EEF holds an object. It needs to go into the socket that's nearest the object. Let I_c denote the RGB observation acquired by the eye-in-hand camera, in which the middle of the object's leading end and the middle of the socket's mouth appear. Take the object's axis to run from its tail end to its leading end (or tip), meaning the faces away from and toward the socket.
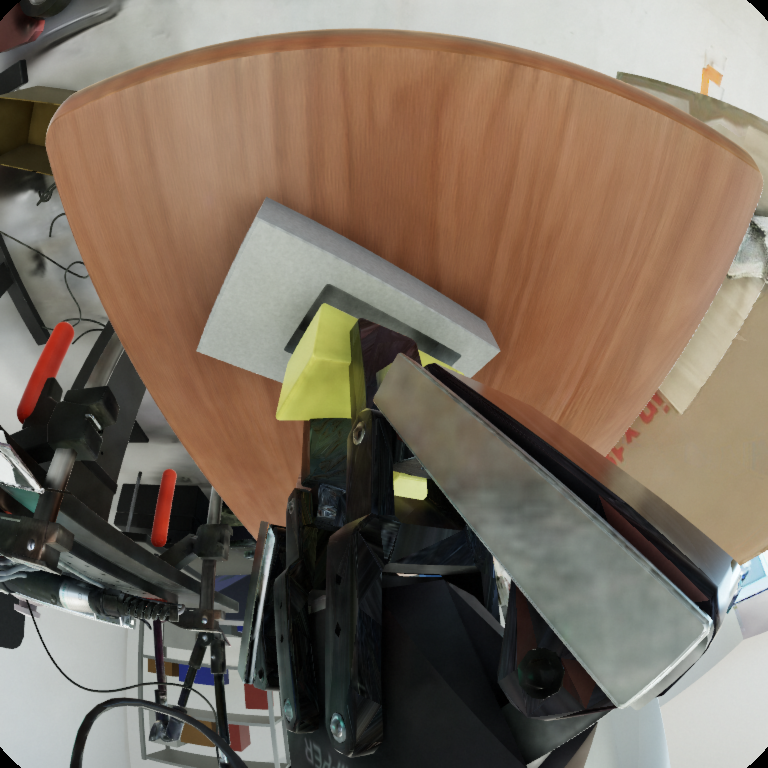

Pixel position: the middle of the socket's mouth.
[377, 351]
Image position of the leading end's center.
[378, 366]
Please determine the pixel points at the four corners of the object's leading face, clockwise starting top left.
[323, 300], [466, 371], [420, 415], [287, 361]
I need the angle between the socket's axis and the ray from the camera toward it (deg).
43°
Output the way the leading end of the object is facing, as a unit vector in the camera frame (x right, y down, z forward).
[-0.04, -0.70, 0.71]
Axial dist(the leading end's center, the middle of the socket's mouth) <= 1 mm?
no
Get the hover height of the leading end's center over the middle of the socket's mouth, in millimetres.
8.8 mm
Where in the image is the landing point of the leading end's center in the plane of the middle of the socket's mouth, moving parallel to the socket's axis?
[376, 350]
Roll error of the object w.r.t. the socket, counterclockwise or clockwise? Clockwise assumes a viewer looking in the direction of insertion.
counterclockwise
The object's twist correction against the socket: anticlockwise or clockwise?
The twist correction is clockwise.
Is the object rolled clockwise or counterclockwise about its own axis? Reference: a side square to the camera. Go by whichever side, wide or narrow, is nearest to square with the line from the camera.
clockwise
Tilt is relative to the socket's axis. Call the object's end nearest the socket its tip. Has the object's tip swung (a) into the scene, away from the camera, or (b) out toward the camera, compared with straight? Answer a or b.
a
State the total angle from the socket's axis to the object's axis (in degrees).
6°
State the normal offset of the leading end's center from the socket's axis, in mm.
0.9 mm
